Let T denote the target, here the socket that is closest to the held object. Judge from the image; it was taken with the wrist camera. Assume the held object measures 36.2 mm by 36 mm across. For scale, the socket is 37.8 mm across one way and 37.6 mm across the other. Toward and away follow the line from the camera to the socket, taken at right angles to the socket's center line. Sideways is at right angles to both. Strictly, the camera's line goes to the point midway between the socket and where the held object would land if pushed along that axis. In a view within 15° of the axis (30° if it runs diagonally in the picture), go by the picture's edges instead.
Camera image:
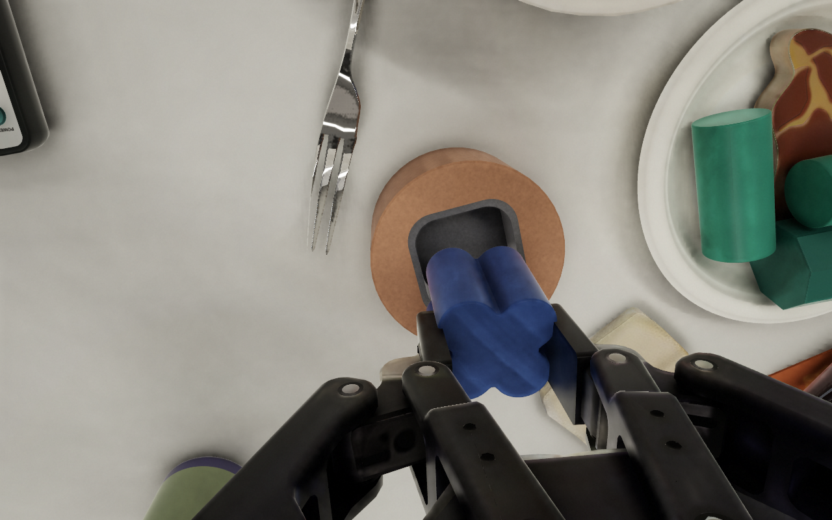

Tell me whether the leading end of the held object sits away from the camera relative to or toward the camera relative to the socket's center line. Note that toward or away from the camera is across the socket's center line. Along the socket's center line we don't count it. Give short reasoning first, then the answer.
Leading end at [473, 290], socket at [469, 259]
Gap along the axis ≈ 10.6 mm
Pushed straight in, it lands at [469, 280]
Its miss has a component of 18.5 px away from the camera
Scale that way ≈ 2.4 px/mm
Offset = 18.5 / 2.4 = 7.7 mm
Answer: Away
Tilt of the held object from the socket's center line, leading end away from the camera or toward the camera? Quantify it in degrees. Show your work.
Leading end at [473, 290]
30 mm back along its center line: [490, 335]
If it were straight, that would be at [490, 326]
The difference has a component of 8.5 px away from the camera
At about 2.8 px/mm, that's 8.5 / 2.8 = 3.0 mm
Its rear end leans asin(3.0 / 30) = 6° that way, so its leading end points toward the camera
Answer: 6° toward
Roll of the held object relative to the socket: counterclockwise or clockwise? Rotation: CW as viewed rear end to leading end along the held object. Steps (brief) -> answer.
Across its leading end, its midline runs from [425, 292] to [521, 288]
Matched to the socket, that would run from [426, 302] to [521, 278]
So it's rolled about 14° clockwise
Answer: Clockwise
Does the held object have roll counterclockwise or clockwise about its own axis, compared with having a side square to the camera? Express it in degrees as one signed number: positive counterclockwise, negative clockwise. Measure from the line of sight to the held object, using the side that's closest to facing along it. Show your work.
Across its leading end, its midline runs from [425, 292] to [521, 288]
Square to the camera, that would run from [428, 306] to [520, 274]
So it's rolled about 20° clockwise
Answer: -20
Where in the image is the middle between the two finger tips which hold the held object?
[486, 331]
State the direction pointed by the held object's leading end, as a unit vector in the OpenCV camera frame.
[-0.08, -0.43, 0.90]
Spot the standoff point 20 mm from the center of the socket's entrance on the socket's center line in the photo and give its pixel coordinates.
[478, 278]
